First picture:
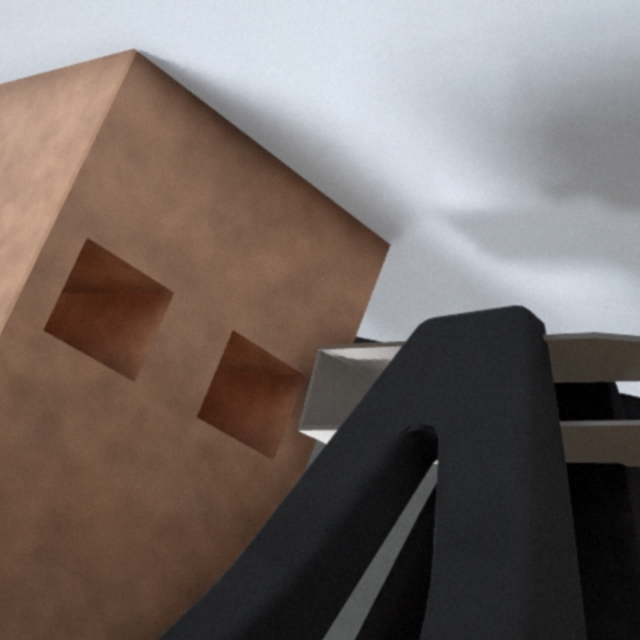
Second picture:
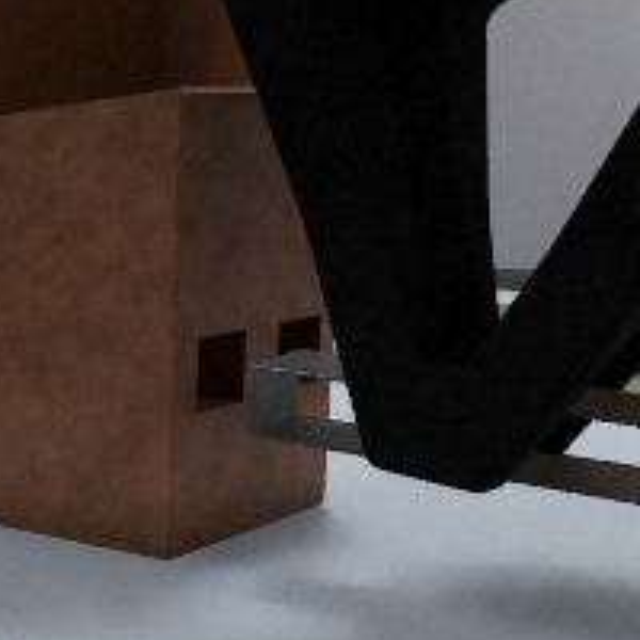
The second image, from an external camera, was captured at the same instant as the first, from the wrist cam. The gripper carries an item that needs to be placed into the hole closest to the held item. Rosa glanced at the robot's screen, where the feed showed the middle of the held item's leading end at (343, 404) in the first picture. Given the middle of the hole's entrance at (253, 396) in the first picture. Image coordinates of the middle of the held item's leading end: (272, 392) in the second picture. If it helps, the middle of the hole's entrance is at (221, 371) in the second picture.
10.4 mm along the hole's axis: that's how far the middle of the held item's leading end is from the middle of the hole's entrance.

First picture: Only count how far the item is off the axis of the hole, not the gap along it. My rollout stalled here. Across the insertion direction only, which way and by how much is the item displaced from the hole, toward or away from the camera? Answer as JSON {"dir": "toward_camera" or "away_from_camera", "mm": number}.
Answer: {"dir": "away_from_camera", "mm": 5.3}
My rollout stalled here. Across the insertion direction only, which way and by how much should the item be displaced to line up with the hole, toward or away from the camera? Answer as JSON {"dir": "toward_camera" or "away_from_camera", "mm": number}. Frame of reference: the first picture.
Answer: {"dir": "toward_camera", "mm": 5.3}
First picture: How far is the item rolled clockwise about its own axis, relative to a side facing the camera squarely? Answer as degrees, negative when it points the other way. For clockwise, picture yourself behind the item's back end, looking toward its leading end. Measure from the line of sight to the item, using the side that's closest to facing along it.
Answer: 20
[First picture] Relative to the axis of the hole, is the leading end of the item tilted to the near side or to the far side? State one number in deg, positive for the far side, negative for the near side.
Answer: -1
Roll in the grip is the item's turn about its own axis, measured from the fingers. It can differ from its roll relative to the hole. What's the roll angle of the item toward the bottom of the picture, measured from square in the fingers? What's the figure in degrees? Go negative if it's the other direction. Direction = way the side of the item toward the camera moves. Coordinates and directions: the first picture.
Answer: 7
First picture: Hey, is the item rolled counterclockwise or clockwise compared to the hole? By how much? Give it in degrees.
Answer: counterclockwise, 5°
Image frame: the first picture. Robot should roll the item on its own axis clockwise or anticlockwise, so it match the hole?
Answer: clockwise
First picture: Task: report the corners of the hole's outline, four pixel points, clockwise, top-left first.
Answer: (232, 329), (306, 376), (273, 460), (196, 417)
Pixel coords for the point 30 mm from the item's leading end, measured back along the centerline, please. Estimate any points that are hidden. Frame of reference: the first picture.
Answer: (548, 401)
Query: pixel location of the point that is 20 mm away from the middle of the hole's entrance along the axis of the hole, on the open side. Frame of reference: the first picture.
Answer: (366, 406)
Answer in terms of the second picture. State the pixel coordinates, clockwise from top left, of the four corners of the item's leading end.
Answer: (251, 365), (297, 348), (291, 417), (246, 436)
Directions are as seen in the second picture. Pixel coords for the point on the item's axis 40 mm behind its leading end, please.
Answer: (619, 443)
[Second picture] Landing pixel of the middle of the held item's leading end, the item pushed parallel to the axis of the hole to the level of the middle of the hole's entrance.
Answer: (202, 387)
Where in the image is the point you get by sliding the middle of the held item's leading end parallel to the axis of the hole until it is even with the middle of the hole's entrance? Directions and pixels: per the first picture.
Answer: (286, 399)
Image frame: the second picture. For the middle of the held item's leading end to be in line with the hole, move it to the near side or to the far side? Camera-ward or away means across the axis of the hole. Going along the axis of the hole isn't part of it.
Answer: far side
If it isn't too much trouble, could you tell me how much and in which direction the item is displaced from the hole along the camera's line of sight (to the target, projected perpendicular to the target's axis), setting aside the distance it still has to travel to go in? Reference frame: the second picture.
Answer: 4.6 mm toward the camera
